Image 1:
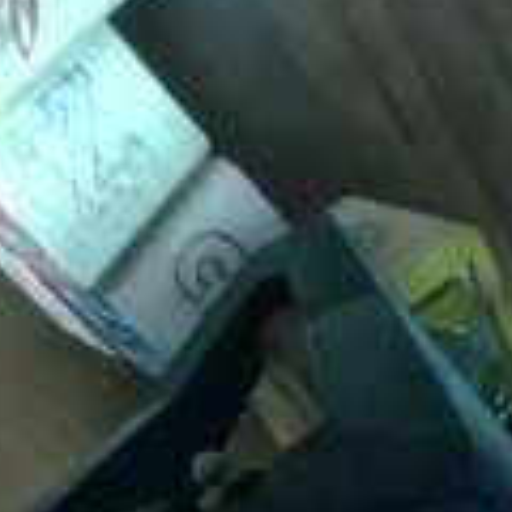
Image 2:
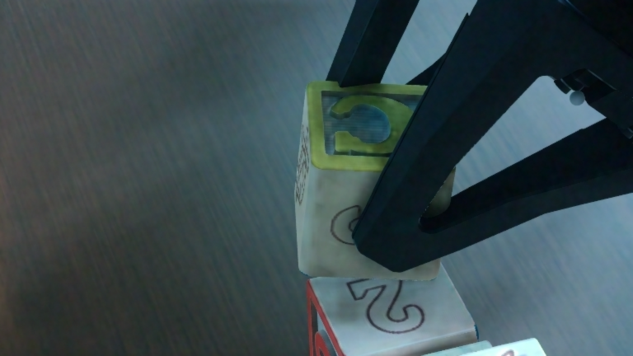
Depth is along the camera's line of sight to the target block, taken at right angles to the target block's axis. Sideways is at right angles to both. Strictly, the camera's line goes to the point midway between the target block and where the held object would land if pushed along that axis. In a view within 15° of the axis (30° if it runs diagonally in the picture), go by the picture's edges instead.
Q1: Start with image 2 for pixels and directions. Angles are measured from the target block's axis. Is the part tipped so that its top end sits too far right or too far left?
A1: right
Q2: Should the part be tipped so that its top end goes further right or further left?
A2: left
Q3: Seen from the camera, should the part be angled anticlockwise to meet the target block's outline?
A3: Yes
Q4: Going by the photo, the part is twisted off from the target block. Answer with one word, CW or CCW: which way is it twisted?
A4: CW
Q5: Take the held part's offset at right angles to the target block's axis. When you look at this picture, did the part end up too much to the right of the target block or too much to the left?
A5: left
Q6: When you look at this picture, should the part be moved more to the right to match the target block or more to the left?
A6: right
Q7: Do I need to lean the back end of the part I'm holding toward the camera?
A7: No.
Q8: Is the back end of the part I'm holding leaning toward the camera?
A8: Yes.
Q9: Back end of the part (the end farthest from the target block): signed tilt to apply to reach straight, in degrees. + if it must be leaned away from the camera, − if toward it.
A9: 1.6°
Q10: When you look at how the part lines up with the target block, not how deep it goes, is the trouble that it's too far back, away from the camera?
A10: Yes
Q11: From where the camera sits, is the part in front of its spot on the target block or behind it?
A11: behind
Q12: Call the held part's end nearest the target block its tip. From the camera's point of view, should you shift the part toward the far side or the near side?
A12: The near side
